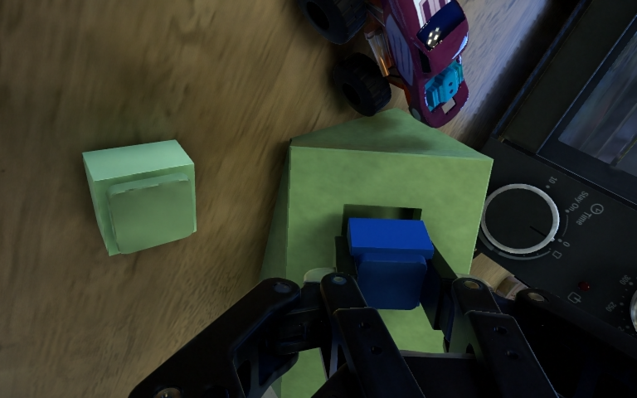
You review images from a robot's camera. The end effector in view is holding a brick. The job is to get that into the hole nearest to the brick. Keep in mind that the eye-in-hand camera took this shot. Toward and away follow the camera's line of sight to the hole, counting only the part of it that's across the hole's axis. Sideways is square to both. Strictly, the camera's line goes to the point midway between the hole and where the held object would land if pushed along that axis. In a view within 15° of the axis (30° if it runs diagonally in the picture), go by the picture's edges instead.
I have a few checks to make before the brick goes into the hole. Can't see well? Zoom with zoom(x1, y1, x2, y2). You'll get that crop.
zoom(320, 150, 480, 310)
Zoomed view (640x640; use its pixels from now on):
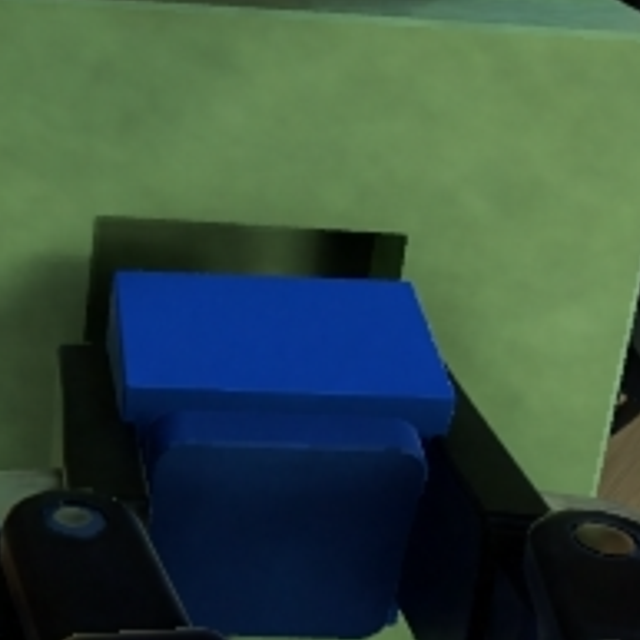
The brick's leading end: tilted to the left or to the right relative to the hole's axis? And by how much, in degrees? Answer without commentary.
right, 6°
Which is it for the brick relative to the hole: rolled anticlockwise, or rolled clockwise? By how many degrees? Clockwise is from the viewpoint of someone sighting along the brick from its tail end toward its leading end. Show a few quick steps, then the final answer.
Across its leading end, its midline runs from (101, 386) to (385, 396)
Matched to the hole, that would run from (101, 383) to (384, 399)
So it's rolled about 1° anticlockwise
So: anticlockwise, 1°
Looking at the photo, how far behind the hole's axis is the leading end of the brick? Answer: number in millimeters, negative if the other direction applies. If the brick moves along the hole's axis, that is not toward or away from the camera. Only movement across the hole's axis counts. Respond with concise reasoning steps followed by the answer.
Leading end at (243, 391), hole at (233, 368)
Gap along the axis ≈ 6.3 mm
Pushed straight in, it lands at (235, 367)
Its miss has a component of 0.5 px toward the viewer
Scale that way ≈ 7.78 px/mm
Offset = 0.5 / 7.78 = 0.1 mm
So: -0.1
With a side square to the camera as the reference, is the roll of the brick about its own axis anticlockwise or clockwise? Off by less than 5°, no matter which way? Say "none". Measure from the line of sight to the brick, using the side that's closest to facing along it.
clockwise
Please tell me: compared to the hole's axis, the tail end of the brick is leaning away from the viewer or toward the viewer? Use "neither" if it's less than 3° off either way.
away
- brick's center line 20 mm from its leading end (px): (269, 518)
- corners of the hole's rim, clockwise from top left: (94, 214), (407, 234), (363, 513), (69, 495)
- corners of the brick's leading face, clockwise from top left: (113, 269), (412, 280), (360, 500), (90, 491)
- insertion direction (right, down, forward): [0.00, -0.31, 0.95]
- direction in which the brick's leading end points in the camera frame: [0.01, -0.54, 0.84]
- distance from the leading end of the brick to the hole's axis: 0.2 mm
